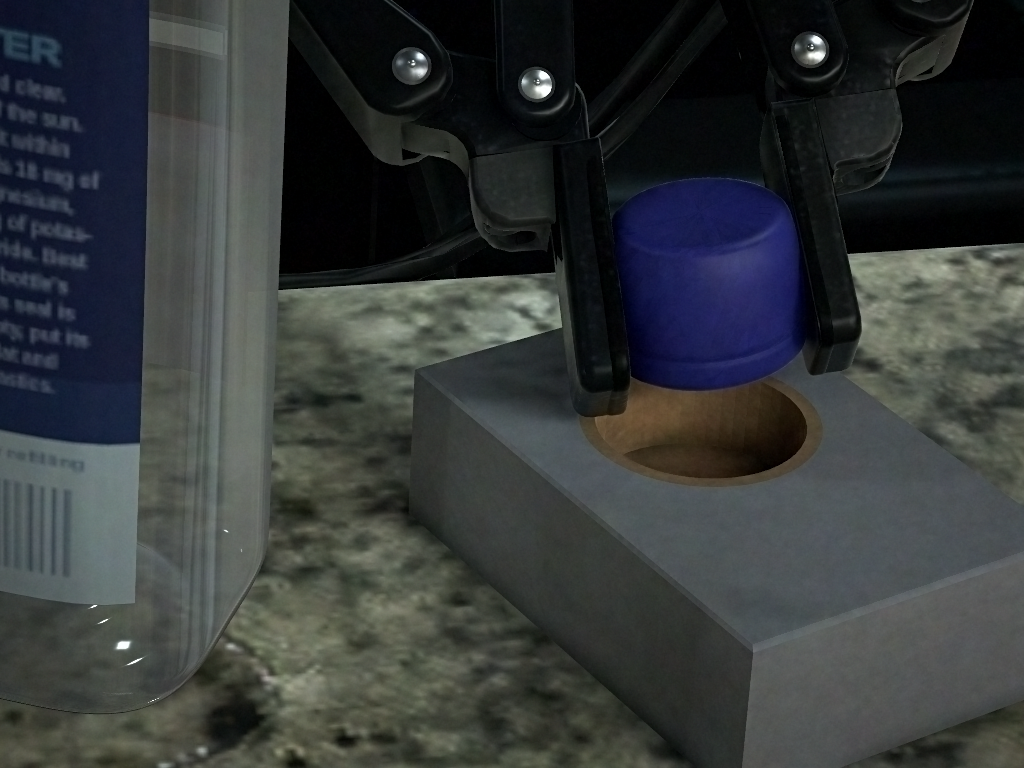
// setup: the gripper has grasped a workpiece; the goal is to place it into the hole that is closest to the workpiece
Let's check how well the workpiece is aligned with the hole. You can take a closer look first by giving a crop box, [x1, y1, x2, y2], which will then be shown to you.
[460, 110, 930, 580]
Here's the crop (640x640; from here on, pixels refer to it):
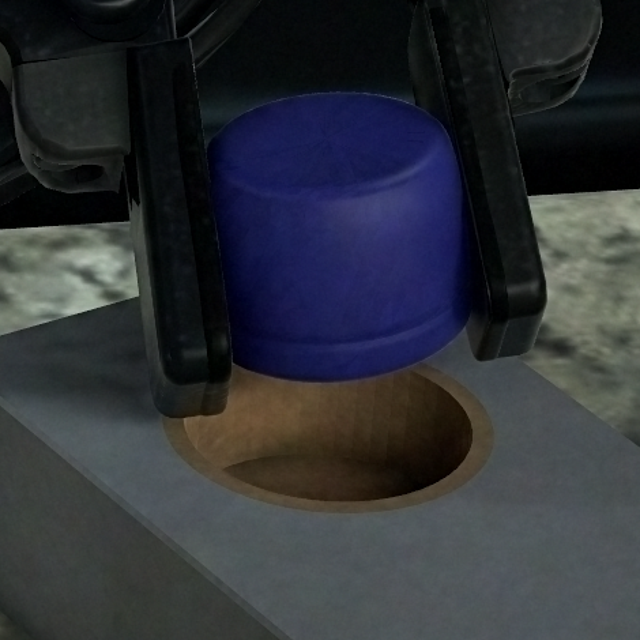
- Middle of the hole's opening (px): x=328, y=425
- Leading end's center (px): x=337, y=324
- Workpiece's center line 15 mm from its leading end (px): x=328, y=206
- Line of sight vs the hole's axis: 59 degrees
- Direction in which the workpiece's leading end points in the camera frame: [0.10, 0.86, 0.49]
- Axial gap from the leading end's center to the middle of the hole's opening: 13 mm
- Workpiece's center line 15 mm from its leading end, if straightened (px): x=348, y=206
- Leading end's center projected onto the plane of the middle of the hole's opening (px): x=329, y=426
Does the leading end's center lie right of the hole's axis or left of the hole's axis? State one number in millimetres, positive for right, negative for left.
0
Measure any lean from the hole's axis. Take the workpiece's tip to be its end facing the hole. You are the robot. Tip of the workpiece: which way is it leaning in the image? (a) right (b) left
a
